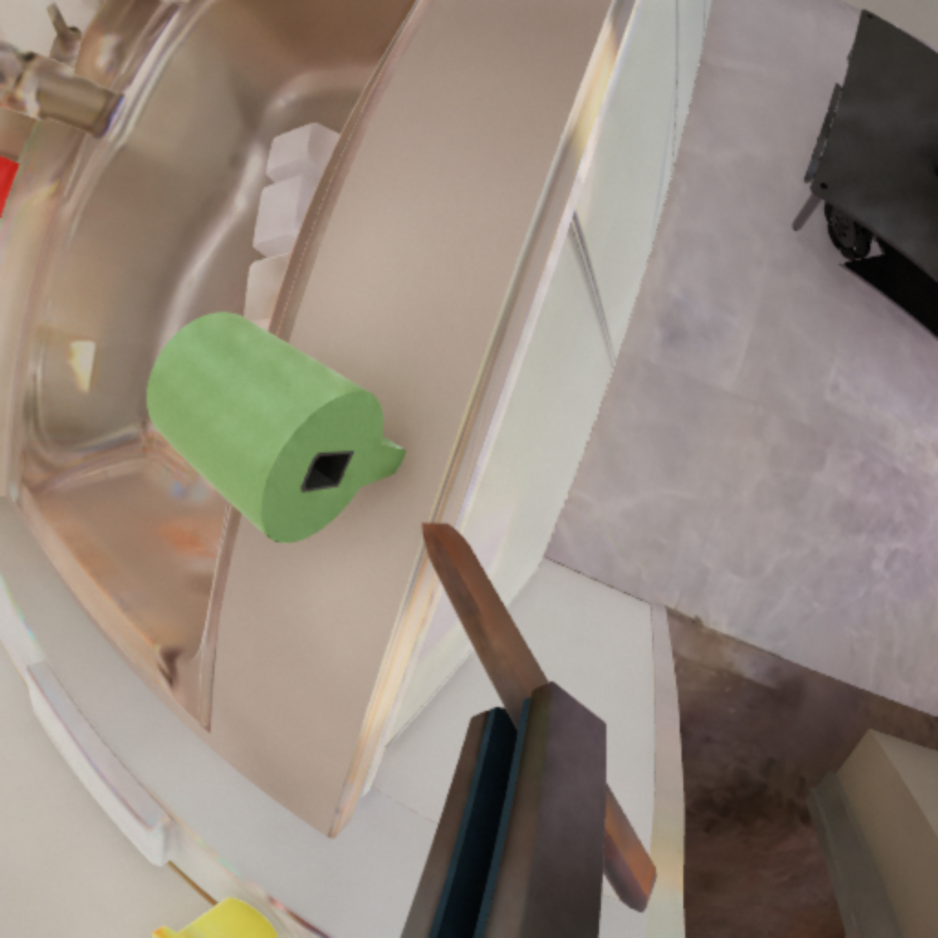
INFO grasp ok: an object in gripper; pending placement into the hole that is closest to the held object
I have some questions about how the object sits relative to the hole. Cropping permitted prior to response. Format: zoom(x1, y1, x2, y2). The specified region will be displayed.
zoom(160, 330, 610, 780)
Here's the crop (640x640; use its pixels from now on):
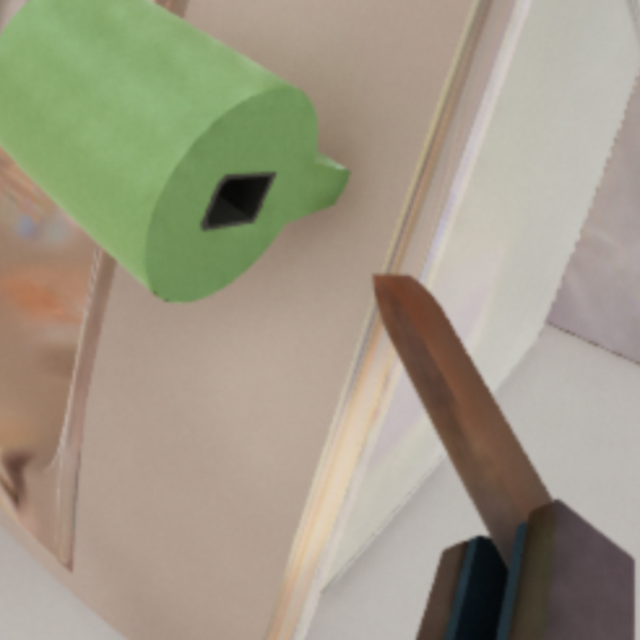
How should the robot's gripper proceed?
Swing the object's back end 27° up in the image and 4° away from the camera, pivoting on its leading end. Shift the object 4.9 mm down in the image and 10.1 mm away from the camera. Then guide it straight in.
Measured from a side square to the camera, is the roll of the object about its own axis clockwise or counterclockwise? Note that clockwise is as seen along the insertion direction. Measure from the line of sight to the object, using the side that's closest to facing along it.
Counterclockwise
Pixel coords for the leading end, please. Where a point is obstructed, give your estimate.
(390, 274)
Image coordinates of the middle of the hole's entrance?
(238, 200)
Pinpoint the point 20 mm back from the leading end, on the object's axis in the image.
(444, 376)
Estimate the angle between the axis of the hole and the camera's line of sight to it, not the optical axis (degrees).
61
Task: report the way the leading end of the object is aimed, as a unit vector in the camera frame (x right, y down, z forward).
[-0.46, -0.81, 0.36]
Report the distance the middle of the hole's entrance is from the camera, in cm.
14.0 cm
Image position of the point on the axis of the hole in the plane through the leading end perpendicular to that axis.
(386, 305)
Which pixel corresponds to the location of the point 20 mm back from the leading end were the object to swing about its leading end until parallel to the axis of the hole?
(487, 338)
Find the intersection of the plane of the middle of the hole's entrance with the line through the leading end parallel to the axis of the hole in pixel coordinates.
(232, 165)
